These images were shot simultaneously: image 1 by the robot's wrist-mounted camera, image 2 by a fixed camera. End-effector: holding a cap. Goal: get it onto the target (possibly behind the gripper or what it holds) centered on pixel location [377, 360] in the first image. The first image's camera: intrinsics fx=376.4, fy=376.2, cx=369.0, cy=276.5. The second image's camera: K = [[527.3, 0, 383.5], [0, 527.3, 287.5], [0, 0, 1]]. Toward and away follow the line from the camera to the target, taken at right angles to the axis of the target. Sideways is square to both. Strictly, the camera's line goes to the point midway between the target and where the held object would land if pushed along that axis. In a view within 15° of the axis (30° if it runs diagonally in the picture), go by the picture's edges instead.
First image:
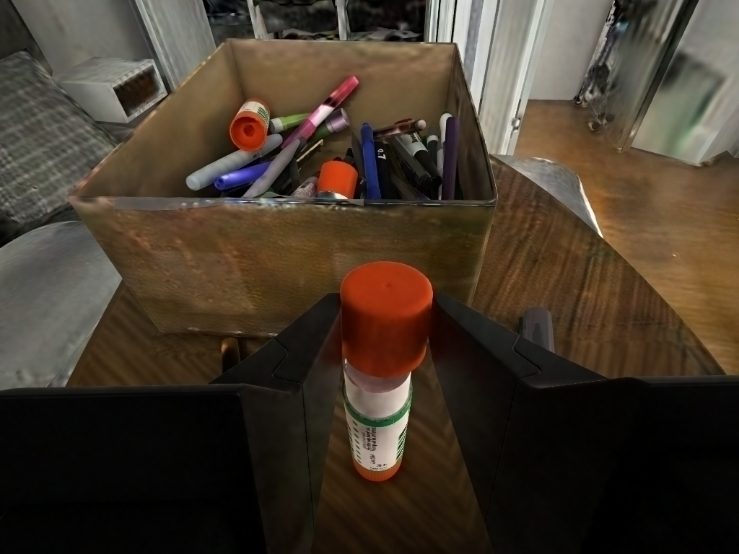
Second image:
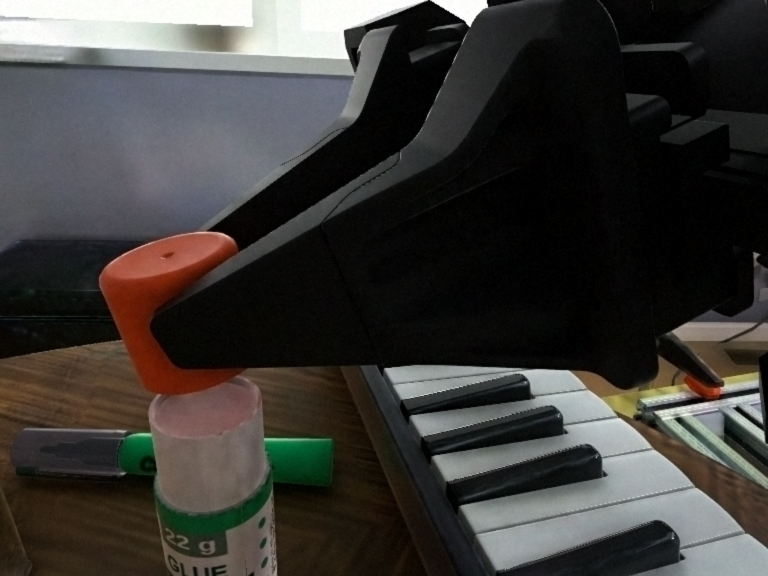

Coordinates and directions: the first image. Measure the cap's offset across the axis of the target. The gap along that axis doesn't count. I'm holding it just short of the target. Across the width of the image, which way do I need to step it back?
To the left.

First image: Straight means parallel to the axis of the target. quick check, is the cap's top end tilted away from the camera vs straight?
yes
